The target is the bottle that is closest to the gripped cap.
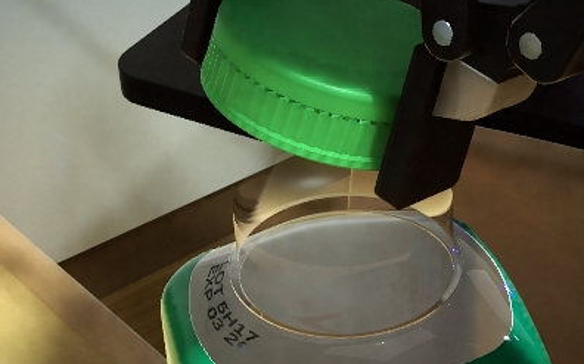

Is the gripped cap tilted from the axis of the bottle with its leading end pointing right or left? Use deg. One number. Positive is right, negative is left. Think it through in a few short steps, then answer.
Leading end at (328,101)
10 mm back along its center line: (339,62)
If it were straight, that would be at (326,62)
The difference has a component of 13.2 px right
At about 4.51 px/mm, that's 13.2 / 4.51 = 2.9 mm
Its top leans asin(2.9 / 10) = 17° that way, so its leading end points left
Answer: -17

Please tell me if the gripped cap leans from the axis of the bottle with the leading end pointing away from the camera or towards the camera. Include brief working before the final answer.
Leading end at (328,101)
10 mm back along its center line: (339,62)
If it were straight, that would be at (326,62)
The difference has a component of 1.6 px away from the camera
At about 2.28 px/mm, that's 1.6 / 2.28 = 0.7 mm
Its top leans asin(0.7 / 10) = 4° that way, so its leading end points towards the camera
Answer: Towards
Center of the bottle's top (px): (345,257)
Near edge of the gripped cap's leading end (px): (333,166)
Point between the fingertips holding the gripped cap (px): (311,134)
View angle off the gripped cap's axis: 64°
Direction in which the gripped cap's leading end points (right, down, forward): [-0.22, 0.83, 0.51]
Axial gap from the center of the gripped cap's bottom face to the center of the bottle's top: 43.2 mm
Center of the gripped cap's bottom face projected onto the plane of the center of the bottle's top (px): (335,254)
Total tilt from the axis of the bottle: 18°
